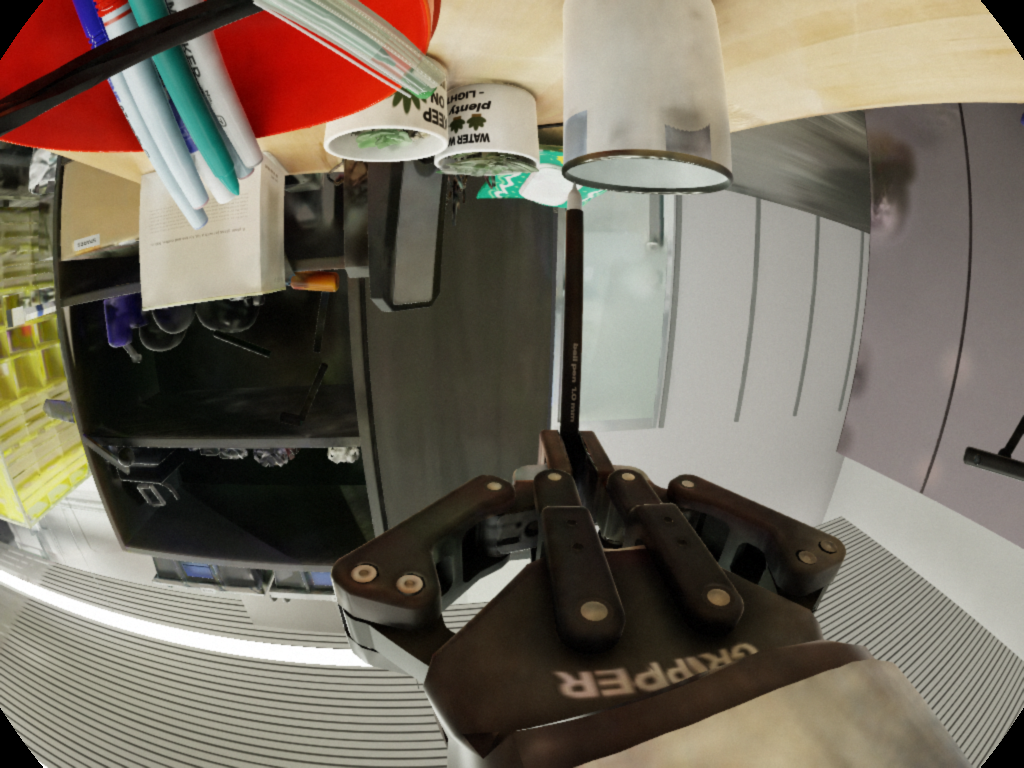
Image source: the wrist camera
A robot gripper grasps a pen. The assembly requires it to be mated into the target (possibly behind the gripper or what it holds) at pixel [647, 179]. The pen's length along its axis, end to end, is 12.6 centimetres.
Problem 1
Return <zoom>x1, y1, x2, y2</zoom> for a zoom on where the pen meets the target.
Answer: <zoom>400, 0, 940, 540</zoom>
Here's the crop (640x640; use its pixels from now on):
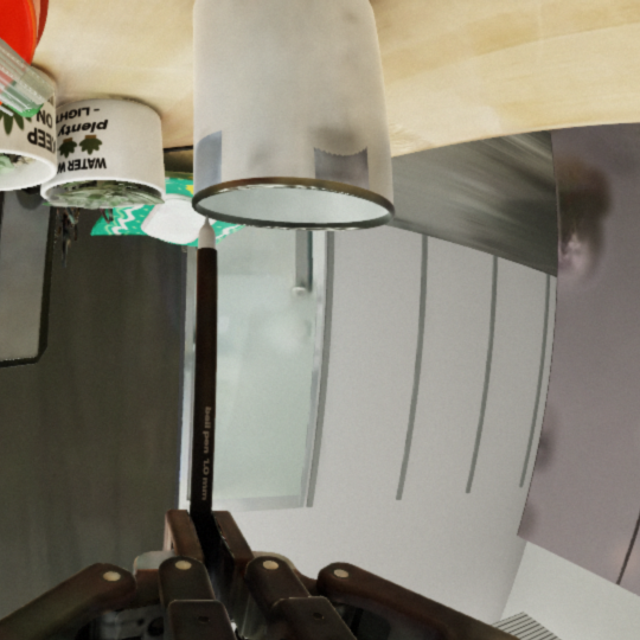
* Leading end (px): [206, 215]
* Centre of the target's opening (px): [293, 212]
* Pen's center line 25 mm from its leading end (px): [207, 277]
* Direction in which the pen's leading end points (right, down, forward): [0.04, -1.00, 0.01]
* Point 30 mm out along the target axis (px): [292, 292]
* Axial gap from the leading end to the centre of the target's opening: 3 mm
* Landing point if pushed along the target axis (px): [206, 208]
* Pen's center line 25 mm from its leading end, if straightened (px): [206, 281]

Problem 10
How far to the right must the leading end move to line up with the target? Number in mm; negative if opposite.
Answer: +31

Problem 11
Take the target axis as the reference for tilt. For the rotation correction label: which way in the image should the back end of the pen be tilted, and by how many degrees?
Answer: Left, 2°

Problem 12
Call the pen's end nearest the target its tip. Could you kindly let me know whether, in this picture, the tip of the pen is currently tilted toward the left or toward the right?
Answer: The tip is tilted toward the left.

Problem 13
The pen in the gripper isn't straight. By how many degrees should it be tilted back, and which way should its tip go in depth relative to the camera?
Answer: 16°, tip toward the camera

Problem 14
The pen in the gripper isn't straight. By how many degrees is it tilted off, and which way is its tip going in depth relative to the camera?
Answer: 16°, tip away from the camera
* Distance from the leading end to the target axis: 31 mm
